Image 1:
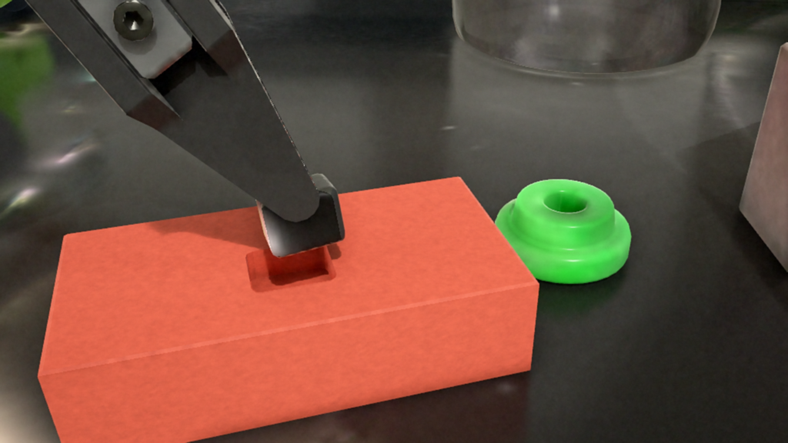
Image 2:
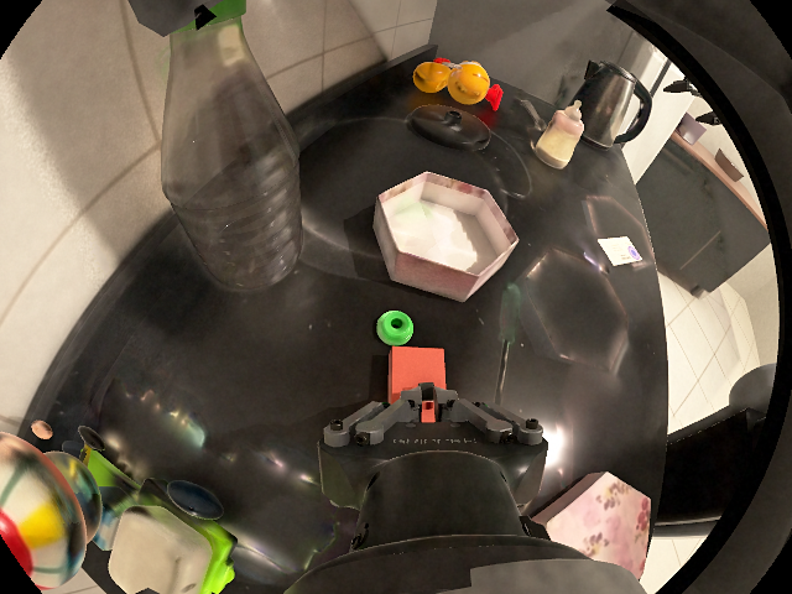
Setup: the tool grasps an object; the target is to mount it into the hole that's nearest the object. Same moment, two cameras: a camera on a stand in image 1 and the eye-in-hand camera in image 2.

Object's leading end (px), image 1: (305, 241)
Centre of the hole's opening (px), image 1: (290, 265)
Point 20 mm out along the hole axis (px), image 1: (280, 173)
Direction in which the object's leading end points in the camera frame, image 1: [0.16, 0.92, 0.37]
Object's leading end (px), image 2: (426, 393)
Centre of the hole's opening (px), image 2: (423, 399)
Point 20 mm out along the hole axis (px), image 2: (430, 393)
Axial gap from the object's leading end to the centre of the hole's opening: 5.3 mm
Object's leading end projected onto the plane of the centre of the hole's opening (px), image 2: (424, 395)
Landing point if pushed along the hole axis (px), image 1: (308, 264)

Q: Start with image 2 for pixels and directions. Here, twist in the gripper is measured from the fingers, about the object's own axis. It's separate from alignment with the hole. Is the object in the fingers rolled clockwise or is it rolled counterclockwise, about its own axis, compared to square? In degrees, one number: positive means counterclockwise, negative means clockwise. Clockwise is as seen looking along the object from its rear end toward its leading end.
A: 5

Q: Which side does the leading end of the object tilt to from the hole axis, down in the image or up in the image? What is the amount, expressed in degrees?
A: Up, 5°

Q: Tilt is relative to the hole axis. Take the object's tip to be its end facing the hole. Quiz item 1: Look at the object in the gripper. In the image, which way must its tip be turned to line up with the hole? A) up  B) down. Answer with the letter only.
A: B

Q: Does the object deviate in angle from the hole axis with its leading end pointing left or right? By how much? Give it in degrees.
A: Right, 11°

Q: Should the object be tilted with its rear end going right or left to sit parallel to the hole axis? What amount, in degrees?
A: Right, 11°

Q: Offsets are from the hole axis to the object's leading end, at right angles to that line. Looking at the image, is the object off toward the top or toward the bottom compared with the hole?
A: It's off toward the top of the image.

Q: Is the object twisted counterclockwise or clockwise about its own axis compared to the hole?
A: Counterclockwise

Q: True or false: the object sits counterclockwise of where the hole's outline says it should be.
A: True.

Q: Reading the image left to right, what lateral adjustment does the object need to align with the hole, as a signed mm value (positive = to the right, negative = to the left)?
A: -0.6 mm

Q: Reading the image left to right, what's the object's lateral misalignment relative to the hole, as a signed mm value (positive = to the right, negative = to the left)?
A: +0.6 mm

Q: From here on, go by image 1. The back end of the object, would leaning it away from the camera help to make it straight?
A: No

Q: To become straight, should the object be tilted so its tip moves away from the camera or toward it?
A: It should be tilted so its tip moves away from the camera.
